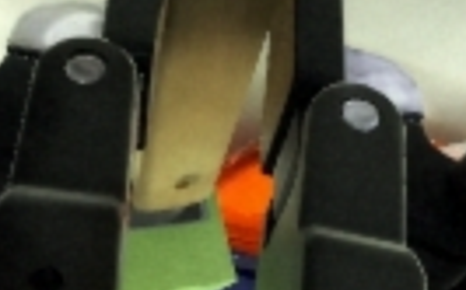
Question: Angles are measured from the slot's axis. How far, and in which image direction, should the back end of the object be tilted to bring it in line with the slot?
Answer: 11.0° to the right
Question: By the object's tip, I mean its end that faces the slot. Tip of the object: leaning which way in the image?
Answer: Right
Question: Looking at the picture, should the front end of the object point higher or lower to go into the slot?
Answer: higher
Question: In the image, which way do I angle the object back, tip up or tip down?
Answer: Tip up
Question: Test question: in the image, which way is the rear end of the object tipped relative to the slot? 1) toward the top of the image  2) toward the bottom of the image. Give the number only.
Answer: 1
